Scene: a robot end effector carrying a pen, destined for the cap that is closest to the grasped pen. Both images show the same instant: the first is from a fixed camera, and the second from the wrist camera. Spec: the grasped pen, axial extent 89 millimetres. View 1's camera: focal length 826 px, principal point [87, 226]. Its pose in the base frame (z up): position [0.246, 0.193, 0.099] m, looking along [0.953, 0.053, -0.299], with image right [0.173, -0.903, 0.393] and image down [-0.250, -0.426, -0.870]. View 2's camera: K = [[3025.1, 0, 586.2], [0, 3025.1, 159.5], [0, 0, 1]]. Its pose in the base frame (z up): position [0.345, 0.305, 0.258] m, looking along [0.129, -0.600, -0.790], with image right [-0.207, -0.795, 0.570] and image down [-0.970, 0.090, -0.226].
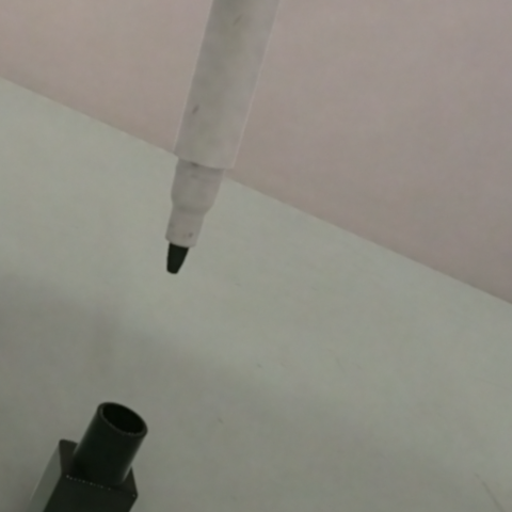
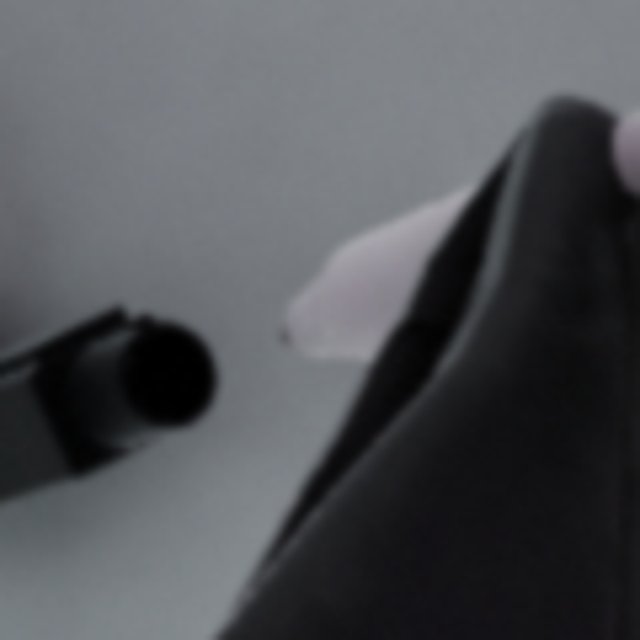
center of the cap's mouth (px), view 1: [122, 418]
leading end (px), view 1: [171, 272]
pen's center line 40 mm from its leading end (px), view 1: [243, 8]
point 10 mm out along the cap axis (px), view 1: [148, 368]
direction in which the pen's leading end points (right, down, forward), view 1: [-0.22, 0.93, 0.31]
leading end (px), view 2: [291, 333]
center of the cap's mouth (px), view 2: [169, 374]
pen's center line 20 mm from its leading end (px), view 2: [386, 296]
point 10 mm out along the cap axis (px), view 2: [226, 353]
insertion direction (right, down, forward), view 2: [-0.57, 0.23, 0.79]
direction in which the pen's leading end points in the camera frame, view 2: [-0.42, 0.18, 0.89]
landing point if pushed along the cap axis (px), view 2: [135, 391]
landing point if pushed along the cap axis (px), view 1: [102, 412]

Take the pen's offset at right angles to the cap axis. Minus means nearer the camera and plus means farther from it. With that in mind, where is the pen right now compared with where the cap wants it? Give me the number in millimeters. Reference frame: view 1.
-1.2 mm

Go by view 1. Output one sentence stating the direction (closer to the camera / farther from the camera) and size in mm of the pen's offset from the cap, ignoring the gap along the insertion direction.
The pen is 1.2 mm closer to the camera.

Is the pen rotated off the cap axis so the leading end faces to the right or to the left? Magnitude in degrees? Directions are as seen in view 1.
right, 10°

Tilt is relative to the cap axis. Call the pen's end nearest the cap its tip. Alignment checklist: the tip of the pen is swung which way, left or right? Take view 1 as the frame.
right
